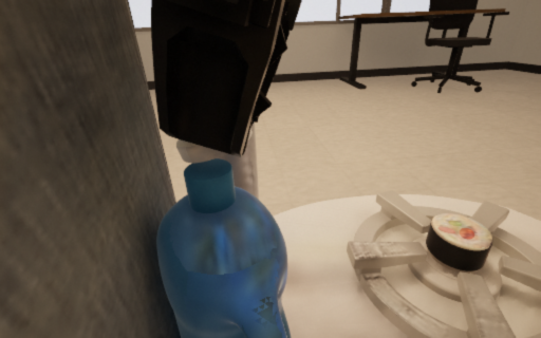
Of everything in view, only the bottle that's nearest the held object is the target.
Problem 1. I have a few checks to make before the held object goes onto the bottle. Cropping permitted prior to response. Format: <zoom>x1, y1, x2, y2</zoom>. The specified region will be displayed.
<zoom>140, 80, 280, 220</zoom>
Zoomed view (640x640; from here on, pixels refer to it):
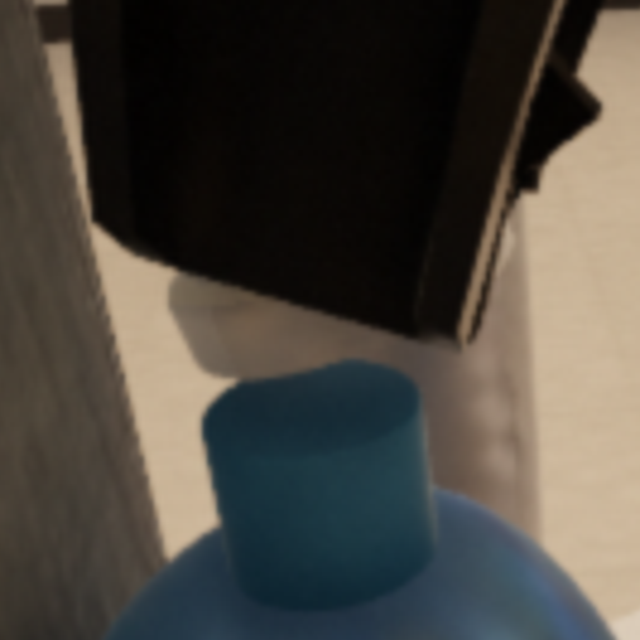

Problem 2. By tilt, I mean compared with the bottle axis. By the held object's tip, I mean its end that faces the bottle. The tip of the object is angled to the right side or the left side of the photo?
It is angled to the right side.

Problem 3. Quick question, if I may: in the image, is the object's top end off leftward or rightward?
It is off 15° leftward.

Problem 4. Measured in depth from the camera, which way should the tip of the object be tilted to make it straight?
Away from the camera

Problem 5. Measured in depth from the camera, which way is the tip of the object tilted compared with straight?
Toward the camera

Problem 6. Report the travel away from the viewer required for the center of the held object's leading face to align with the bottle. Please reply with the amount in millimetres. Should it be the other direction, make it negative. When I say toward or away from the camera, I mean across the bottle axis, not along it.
-9.0

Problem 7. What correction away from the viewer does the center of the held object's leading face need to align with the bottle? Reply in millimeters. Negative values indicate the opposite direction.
-9.0

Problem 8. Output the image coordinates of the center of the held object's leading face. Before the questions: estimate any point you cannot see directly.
(357, 299)

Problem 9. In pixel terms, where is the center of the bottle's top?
(312, 402)

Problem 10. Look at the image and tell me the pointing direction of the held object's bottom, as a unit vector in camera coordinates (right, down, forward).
[0.30, 0.86, 0.42]

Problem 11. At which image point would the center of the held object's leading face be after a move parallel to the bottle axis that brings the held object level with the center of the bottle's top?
(363, 343)
